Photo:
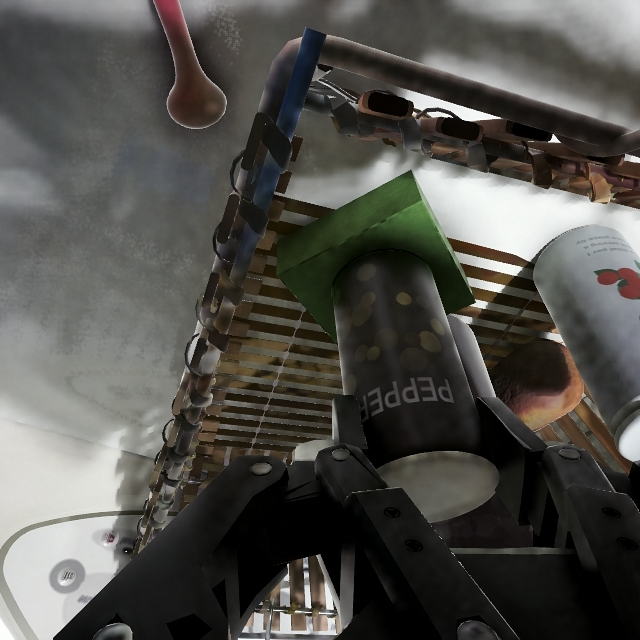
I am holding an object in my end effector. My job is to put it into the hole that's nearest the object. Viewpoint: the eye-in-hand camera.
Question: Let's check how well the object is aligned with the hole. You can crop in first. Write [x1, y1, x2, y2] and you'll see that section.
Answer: [200, 120, 580, 500]
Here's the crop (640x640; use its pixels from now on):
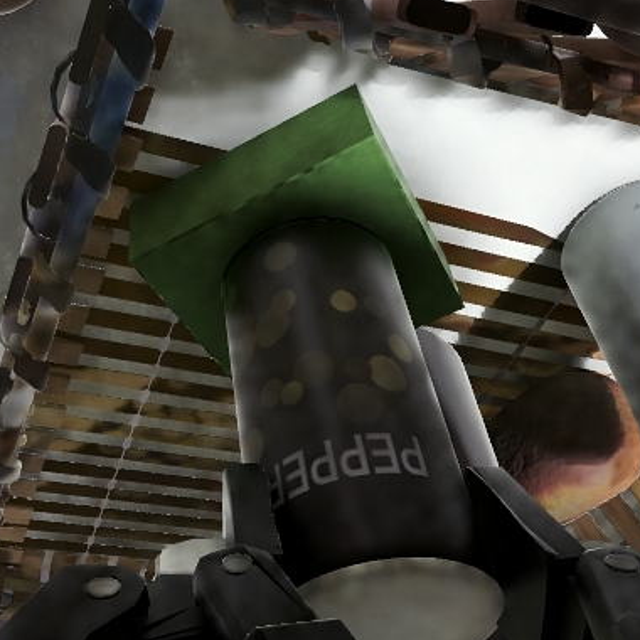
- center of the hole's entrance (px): (307, 285)
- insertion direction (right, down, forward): [-0.05, -0.70, 0.72]
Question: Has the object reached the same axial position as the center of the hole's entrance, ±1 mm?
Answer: yes
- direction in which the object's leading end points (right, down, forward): [-0.07, -0.71, 0.71]
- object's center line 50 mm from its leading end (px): (344, 444)
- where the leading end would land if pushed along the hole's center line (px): (306, 279)
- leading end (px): (306, 281)
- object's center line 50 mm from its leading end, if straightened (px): (339, 442)
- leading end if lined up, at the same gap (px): (307, 287)
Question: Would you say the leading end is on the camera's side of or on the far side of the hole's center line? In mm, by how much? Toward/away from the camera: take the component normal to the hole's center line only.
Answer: camera's side, 2 mm
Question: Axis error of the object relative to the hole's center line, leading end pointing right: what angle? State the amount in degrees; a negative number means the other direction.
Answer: -1
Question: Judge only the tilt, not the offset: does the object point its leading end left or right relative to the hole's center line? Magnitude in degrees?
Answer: left, 1°
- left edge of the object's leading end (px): (225, 299)
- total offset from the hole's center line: 2 mm
